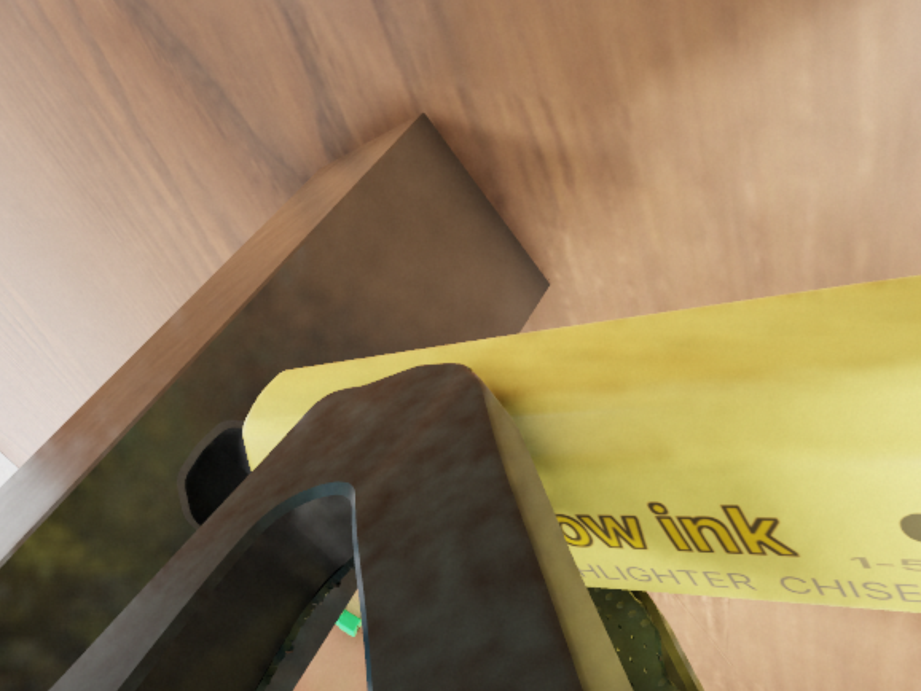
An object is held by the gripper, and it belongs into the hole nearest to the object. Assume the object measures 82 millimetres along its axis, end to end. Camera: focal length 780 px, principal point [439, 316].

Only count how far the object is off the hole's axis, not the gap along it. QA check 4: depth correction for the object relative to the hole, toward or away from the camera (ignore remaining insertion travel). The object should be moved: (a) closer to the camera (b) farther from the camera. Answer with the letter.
b
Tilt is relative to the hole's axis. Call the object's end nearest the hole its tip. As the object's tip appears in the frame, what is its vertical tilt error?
Tip tilted down
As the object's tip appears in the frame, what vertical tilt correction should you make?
Tip tilted up
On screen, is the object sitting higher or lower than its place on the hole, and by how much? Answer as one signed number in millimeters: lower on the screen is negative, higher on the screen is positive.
+5 mm
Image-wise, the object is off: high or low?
High
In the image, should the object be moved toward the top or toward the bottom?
Bottom
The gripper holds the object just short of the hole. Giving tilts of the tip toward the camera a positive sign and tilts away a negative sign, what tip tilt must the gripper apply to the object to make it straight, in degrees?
-8°
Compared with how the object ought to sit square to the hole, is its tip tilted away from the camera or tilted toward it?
Toward it
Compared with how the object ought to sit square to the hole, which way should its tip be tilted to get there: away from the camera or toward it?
Away from the camera
